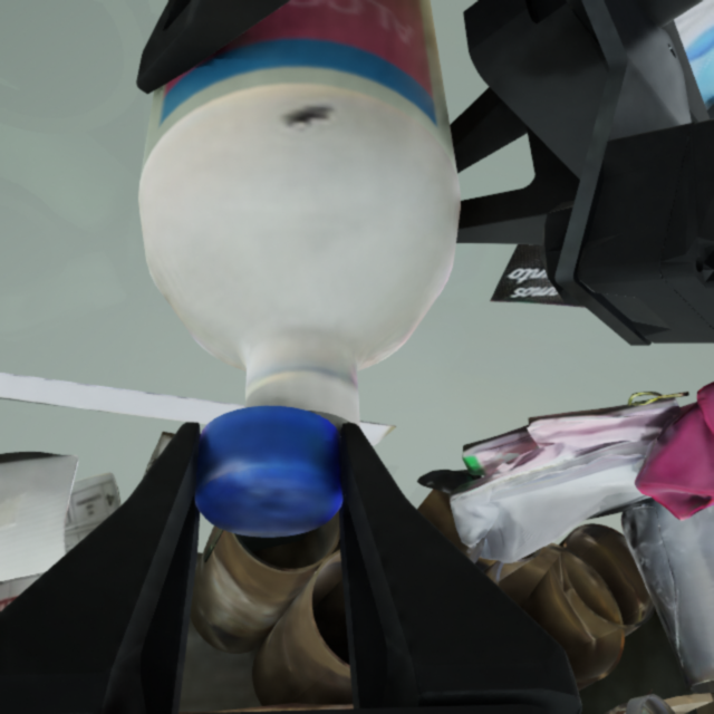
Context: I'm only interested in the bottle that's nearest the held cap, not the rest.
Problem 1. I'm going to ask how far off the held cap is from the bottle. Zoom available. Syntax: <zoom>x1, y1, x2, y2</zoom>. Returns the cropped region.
<zoom>100, 350, 410, 660</zoom>
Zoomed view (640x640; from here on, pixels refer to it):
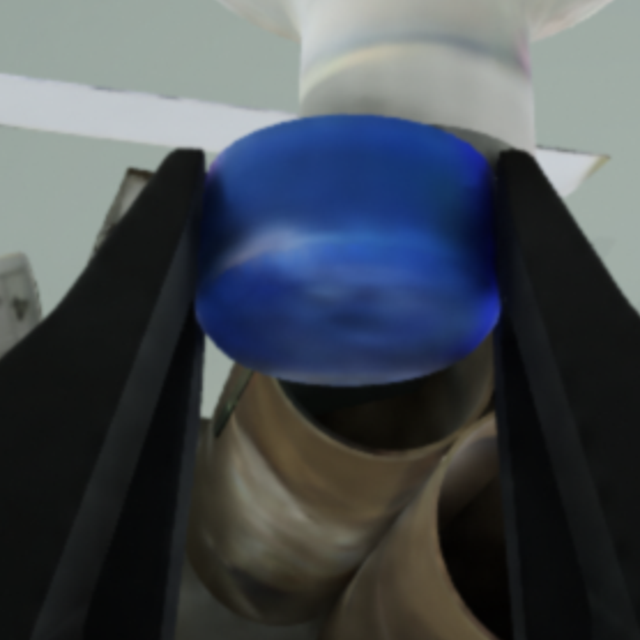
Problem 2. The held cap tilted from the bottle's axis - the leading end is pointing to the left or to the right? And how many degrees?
0°
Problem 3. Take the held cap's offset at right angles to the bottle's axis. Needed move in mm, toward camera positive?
-3.2 mm
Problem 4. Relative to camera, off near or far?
Near
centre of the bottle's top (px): (416, 186)
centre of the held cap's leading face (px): (351, 189)
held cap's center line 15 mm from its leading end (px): (348, 331)
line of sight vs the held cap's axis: 61°
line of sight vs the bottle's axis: 61°
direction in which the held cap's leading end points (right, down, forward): [-0.04, -0.82, 0.57]
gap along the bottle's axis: 2.1 mm
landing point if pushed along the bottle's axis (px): (352, 170)
